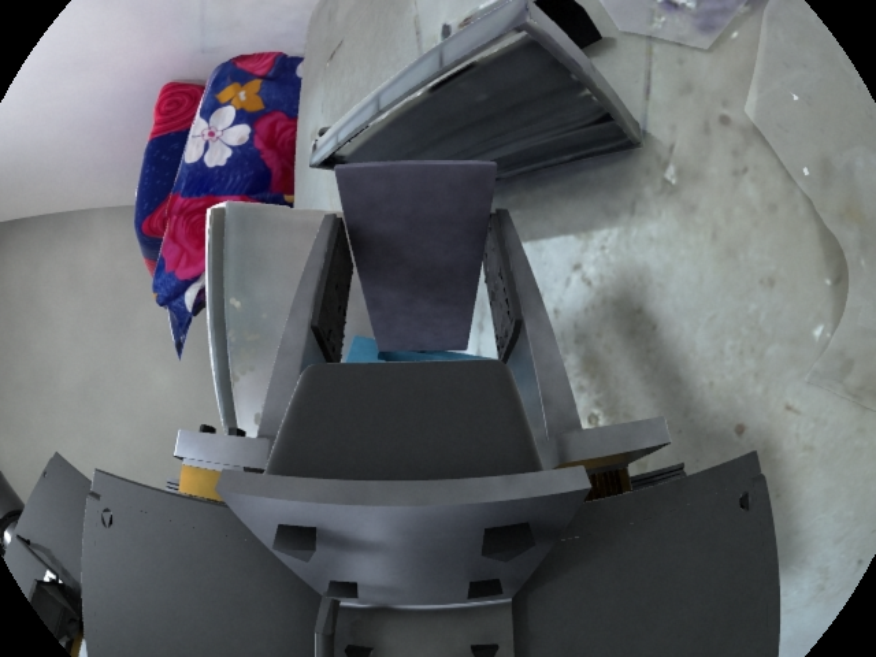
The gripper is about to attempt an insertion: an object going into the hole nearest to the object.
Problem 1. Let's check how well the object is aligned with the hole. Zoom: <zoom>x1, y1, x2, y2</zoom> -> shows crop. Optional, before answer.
<zoom>310, 90, 610, 390</zoom>
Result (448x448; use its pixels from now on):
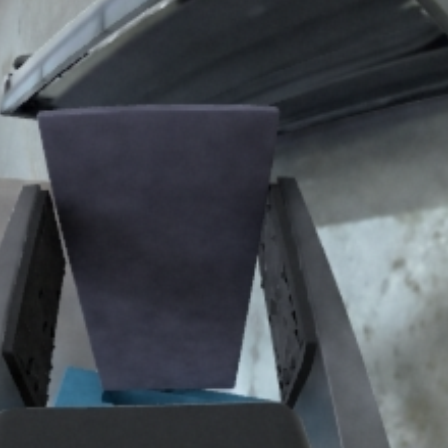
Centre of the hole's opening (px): (174, 404)
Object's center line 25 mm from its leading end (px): (166, 347)
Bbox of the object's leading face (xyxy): [102, 382, 234, 391]
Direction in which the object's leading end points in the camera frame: [-0.02, 0.54, 0.84]
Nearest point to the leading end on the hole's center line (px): (173, 400)
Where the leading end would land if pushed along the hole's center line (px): (168, 391)
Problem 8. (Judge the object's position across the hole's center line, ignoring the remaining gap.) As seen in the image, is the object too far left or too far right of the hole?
Too far left
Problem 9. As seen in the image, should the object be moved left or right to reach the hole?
Right
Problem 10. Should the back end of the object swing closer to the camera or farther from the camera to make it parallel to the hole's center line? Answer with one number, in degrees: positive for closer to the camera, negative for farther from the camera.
0
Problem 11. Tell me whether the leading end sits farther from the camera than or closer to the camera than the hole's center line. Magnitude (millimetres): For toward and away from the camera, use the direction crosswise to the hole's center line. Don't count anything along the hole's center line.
5.2 mm farther
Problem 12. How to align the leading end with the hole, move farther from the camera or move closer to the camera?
Closer
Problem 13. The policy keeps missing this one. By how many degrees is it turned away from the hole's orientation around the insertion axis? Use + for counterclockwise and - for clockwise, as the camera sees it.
12°
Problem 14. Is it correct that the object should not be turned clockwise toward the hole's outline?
No
